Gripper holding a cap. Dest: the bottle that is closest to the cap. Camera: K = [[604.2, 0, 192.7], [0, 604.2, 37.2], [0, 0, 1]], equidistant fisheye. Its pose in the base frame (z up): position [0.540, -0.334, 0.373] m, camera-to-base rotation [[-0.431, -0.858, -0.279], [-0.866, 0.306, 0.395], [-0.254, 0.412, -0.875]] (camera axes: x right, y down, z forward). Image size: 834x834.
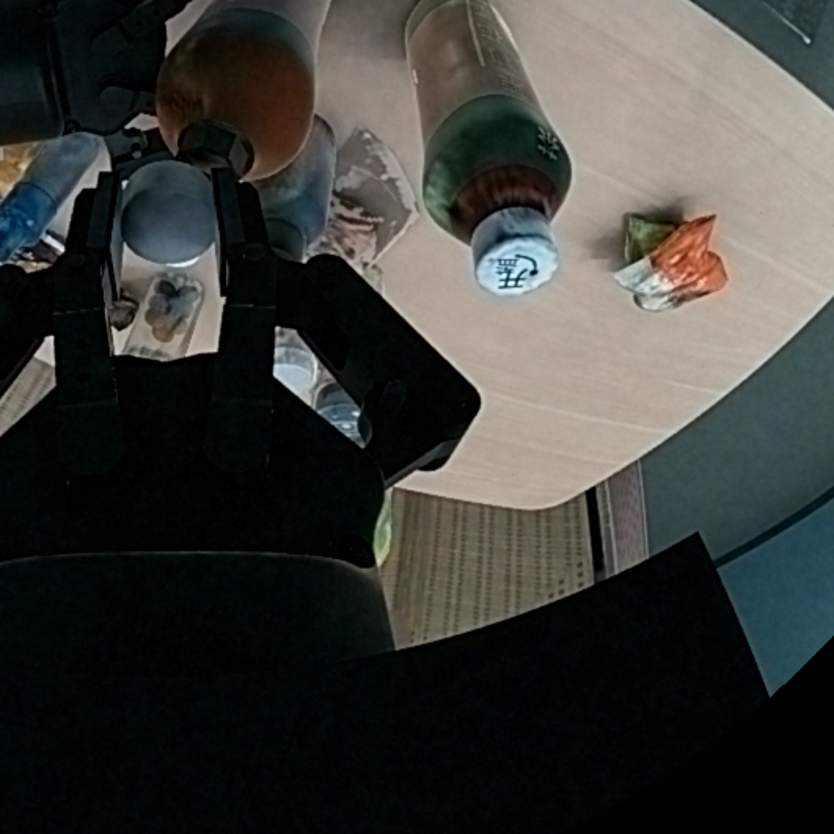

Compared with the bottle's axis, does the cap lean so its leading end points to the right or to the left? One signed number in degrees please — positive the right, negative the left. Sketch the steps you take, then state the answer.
Leading end at (168, 196)
10 mm back along its center line: (168, 216)
If it were straight, that would be at (159, 216)
The difference has a component of 8.5 px to the right
At about 3.23 px/mm, that's 8.5 / 3.23 = 2.6 mm
Its back end leans asin(2.6 / 10) = 15° that way, so its leading end points to the left
So: -15
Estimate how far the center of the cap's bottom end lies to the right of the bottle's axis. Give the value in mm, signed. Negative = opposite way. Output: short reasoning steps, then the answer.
Leading end at (168, 196), bottle at (204, 175)
Gap along the axis ≈ 11.7 mm
Pushed straight on, it lands at (178, 175)
Its miss has a component of 23.8 px to the left
Scale that way ≈ 2.98 px/mm
Offset = 23.8 / 2.98 = 8.0 mm
So: -8.0
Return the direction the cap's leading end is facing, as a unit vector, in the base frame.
[0.09, 0.28, -0.96]
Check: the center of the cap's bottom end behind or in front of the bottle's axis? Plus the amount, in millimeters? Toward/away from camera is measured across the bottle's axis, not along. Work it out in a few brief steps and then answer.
Leading end at (168, 196), bottle at (204, 175)
Gap along the axis ≈ 11.7 mm
Pushed straight on, it lands at (178, 175)
Its miss has a component of 9.5 px away from the viewer
Scale that way ≈ 2.25 px/mm
Offset = 9.5 / 2.25 = 4.2 mm
So: 4.2 mm behind
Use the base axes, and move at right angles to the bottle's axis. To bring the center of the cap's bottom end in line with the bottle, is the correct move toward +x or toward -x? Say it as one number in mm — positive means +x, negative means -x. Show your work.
Move to the right ≈ 8.0 mm, along [-0.70, -0.71, 0.00]
Move away from the viewer ≈ -4.2 mm, along [-0.71, 0.70, 0.00]
x: 8.0 × -0.7 + -4.2 × -0.71 = -2.6 mm
So: -2.6
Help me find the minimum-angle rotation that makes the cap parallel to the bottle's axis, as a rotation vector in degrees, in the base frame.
[-16, 5, 0]
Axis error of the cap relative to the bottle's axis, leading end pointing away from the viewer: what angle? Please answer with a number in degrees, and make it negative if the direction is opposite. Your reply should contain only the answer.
8
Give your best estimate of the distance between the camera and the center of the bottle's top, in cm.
20.3 cm
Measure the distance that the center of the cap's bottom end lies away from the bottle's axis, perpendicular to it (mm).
9.0
